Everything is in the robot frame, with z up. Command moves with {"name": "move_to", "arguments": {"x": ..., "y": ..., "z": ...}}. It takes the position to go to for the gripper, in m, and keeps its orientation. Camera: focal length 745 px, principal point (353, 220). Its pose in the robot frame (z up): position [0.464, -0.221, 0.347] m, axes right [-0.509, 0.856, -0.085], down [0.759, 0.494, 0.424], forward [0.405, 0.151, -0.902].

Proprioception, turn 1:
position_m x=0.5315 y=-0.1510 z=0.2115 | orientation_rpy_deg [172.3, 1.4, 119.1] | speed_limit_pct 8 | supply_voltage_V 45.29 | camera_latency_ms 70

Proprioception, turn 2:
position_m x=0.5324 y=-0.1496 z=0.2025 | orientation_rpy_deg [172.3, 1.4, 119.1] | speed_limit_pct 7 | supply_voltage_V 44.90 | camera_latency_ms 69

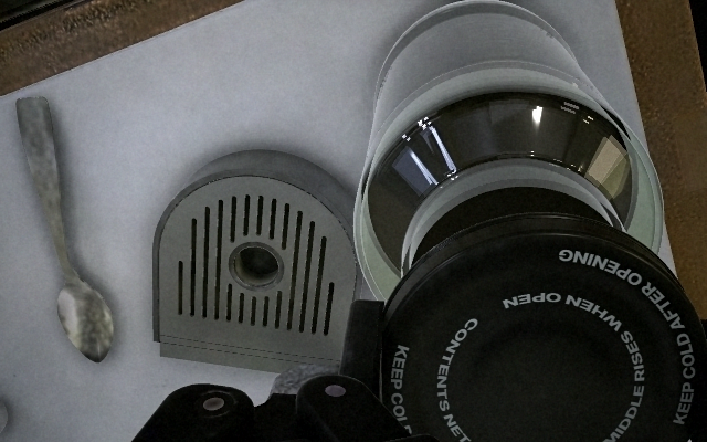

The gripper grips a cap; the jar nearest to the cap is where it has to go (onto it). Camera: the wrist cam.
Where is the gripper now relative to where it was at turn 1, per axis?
x=0.0009 y=0.0014 z=-0.0090

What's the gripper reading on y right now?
-0.1496 m

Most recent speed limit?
7%
